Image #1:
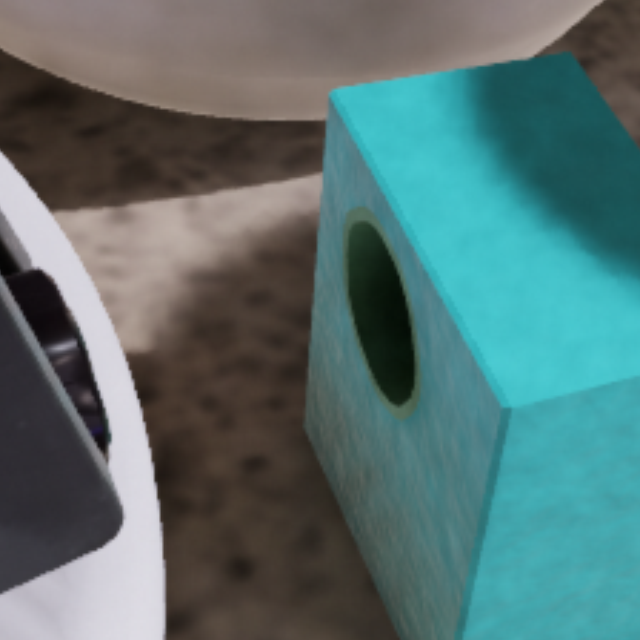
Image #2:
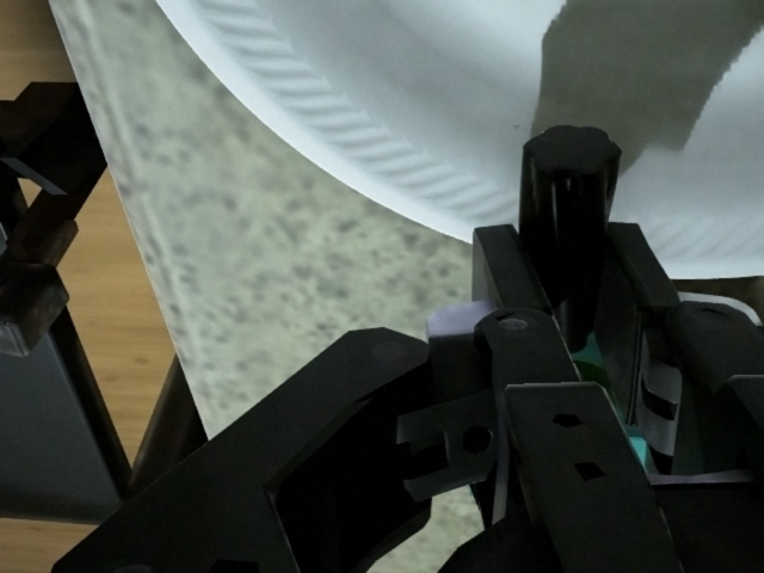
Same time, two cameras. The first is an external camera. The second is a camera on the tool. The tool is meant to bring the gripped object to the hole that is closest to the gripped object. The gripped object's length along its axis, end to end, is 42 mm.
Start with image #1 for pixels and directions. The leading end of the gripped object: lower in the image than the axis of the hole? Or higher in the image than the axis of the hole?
Higher
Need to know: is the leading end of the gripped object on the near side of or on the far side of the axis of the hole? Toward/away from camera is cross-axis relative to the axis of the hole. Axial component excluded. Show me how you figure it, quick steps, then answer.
Image #1: leading end at (87, 367), hole at (379, 313)
Image #2: leading end at (550, 333), hole at (579, 387)
Let g be the gap along the axis, d the offset away from image #1's camera, and s the offset downward in image #1
s ≈ -0.8 mm
In image #1 it looks 22.5 mm out along the axis: 0.95 g + 0.3 d = 22.5
In image #2 it looks -6.8 mm across the axis (right is positive): 0.55 d - 0.83 s = -6.8
Solving: g = 28.0 mm, d = -13.6 mm
So: Near side
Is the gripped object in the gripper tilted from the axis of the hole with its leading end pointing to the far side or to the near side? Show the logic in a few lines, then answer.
If it were straight, the gripped object would be seen about 82° from end-on
It's seen about 86° from end-on
Its back end leans 86 - 82 = 4° to the far side, so its leading end points to the near side
So: Near side
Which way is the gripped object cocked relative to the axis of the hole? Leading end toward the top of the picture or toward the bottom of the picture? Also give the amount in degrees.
3° up
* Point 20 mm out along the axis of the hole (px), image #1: (161, 361)
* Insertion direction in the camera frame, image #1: [0.89, -0.21, 0.41]
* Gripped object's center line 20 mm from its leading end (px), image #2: (558, 250)
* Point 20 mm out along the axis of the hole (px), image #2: (588, 325)
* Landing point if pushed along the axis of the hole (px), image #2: (542, 423)
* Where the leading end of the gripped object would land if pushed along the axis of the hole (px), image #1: (425, 293)
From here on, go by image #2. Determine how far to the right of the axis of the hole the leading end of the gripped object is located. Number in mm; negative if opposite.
-7.1
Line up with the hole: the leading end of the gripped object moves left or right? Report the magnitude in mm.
7.1 mm right
